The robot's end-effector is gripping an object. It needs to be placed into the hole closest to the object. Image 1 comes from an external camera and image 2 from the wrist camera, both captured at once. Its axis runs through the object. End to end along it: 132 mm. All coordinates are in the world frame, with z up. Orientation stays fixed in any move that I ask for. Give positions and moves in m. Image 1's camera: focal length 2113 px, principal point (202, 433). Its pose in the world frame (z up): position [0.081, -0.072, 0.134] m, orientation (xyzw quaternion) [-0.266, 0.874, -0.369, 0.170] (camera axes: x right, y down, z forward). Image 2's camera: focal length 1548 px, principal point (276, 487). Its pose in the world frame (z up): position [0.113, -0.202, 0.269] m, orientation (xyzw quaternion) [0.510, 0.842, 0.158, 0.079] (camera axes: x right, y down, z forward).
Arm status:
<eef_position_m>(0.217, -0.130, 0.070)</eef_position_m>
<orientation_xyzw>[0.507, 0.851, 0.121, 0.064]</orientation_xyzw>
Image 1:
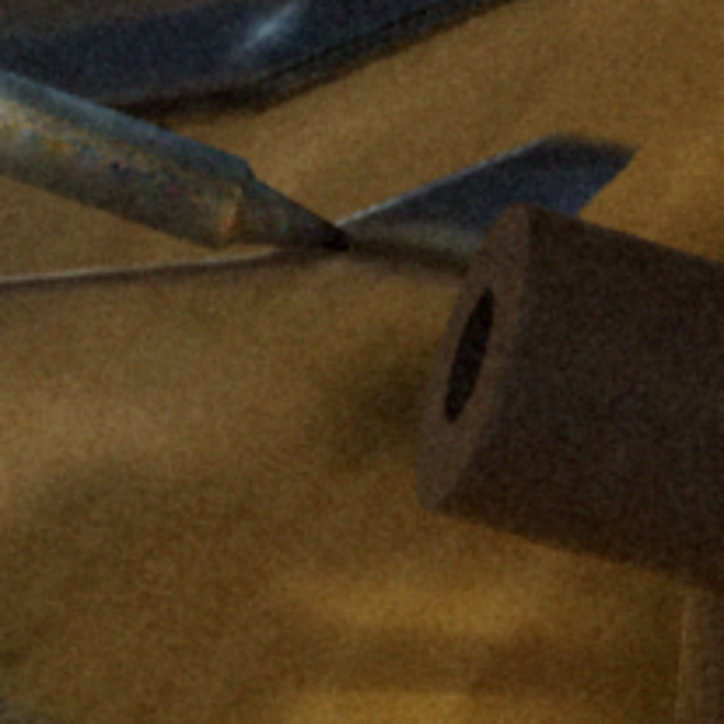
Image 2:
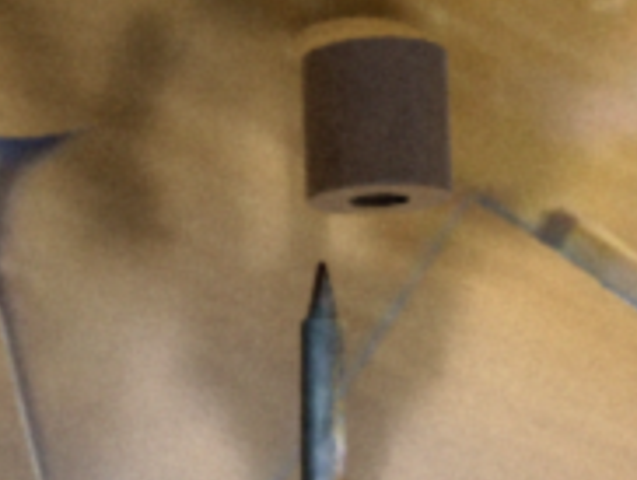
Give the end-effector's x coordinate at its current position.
0.217
